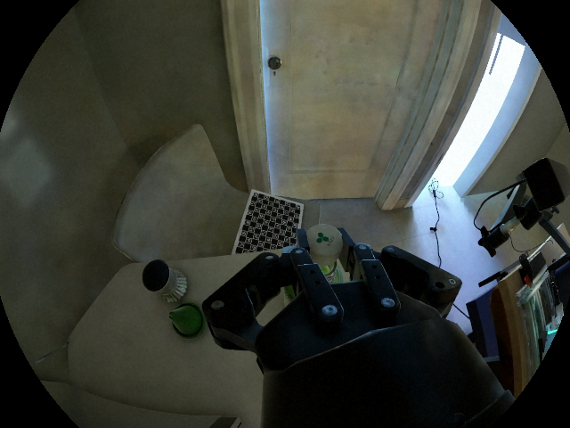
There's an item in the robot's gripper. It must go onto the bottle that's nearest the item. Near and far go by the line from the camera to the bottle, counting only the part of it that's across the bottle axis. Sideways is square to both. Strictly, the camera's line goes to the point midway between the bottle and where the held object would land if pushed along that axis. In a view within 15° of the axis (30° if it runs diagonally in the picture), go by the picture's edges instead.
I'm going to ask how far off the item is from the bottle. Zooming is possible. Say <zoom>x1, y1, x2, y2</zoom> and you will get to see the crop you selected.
<zoom>290, 200, 390, 300</zoom>
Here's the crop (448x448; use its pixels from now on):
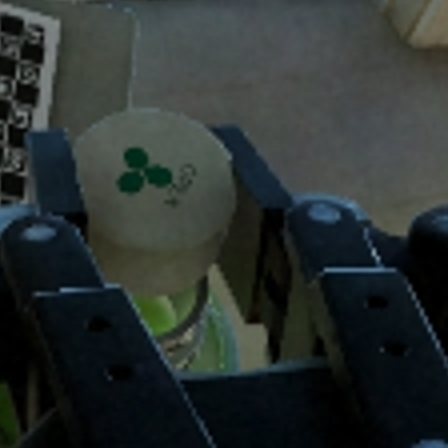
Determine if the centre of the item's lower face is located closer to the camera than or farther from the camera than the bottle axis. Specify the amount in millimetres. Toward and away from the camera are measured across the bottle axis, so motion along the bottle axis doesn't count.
Farther, 7 mm
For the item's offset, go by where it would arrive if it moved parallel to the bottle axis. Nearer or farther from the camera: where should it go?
nearer
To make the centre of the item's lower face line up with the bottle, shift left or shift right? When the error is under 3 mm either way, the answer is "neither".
Right
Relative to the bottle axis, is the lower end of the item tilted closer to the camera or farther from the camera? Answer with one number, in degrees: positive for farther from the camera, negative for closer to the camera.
-5
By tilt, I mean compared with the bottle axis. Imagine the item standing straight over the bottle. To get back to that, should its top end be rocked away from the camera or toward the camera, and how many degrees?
Toward the camera, 5 degrees.
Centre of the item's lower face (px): (141, 227)
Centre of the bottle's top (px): (143, 282)
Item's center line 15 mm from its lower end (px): (152, 182)
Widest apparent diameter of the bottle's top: 133 px
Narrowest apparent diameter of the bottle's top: 122 px
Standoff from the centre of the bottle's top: 6 mm
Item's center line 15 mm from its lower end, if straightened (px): (154, 190)
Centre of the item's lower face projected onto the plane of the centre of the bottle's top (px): (136, 241)
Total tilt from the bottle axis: 6°
